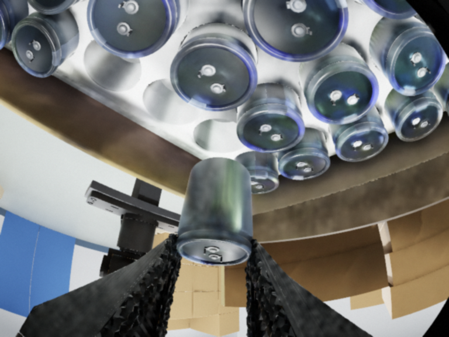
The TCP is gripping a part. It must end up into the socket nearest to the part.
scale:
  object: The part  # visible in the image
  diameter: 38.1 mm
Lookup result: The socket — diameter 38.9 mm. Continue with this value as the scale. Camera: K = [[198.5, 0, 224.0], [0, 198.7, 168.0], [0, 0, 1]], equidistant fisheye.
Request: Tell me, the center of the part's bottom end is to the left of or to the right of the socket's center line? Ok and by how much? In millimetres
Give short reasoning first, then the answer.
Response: Leading end at (220,178), socket at (219,137)
Gap along the axis ≈ 33.9 mm
Pushed straight in, it lands at (224,136)
Its miss has a component of 4.4 px right
Scale that way ≈ 1.38 px/mm
Offset = 4.4 / 1.38 = 3.2 mm
Final answer: 3.2 mm right
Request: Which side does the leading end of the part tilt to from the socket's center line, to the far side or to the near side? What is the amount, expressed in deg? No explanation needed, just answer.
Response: 15° to the far side
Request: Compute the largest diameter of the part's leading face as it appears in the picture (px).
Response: 61
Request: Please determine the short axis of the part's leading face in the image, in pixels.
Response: 41
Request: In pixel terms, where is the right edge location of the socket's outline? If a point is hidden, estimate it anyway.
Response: (246,140)
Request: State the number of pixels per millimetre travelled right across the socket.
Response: 1.4
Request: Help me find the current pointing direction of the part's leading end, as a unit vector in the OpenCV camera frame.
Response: [0.05, -0.71, 0.71]
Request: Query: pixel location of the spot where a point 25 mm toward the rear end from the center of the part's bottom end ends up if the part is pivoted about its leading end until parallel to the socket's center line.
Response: (216,217)
